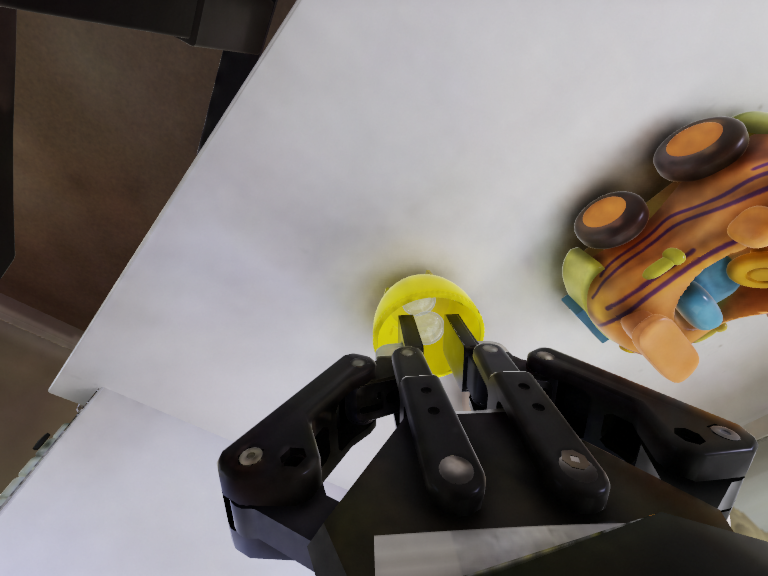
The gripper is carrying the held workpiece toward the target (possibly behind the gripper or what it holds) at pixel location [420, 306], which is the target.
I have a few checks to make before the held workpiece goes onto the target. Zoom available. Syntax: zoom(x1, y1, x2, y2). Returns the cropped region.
zoom(380, 260, 480, 360)
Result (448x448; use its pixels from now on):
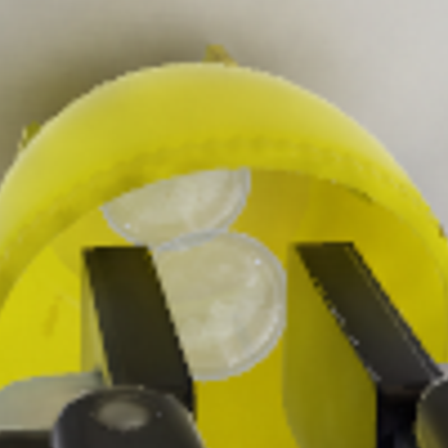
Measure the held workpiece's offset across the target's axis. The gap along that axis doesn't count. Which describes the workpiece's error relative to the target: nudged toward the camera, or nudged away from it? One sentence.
It's nudged toward the camera.
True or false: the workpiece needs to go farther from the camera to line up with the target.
True
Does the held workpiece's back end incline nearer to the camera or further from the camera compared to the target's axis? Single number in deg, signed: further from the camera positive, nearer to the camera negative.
-1.3
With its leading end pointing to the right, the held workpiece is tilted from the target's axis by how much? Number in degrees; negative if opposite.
0.0
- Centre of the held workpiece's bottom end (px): (203, 292)
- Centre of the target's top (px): (179, 207)
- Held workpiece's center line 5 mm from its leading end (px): (211, 319)
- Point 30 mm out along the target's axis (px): (222, 363)
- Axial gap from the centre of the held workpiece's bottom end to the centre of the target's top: 19.5 mm
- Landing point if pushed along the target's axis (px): (177, 196)
